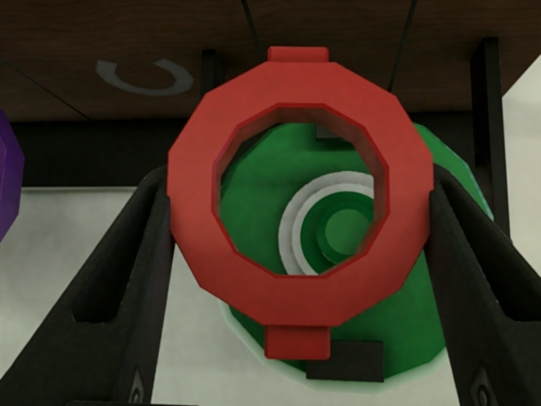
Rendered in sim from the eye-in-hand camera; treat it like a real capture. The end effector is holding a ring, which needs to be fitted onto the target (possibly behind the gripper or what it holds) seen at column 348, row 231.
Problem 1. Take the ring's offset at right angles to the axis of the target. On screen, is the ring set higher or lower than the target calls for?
higher

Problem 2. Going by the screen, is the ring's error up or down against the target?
The error is up on the screen.

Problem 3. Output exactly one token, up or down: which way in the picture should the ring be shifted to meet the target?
down

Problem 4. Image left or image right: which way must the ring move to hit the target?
Image right

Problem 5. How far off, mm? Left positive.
14 mm

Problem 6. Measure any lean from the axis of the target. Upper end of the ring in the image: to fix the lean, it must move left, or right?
left

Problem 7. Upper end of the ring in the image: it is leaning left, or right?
right
